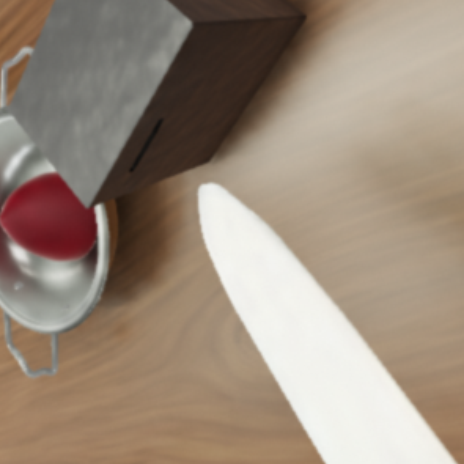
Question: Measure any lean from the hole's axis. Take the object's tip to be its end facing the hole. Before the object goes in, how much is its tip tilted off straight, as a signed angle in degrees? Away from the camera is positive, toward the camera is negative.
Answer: +13°

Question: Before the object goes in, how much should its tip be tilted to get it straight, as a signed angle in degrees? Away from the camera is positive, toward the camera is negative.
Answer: -13°

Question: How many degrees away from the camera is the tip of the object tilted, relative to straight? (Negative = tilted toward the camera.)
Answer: 13°

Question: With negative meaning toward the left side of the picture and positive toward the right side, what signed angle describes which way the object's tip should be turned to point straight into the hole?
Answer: -10°

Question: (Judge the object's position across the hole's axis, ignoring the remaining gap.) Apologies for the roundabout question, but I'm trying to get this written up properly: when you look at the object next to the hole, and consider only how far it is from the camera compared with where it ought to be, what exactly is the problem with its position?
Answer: It's too close to the camera
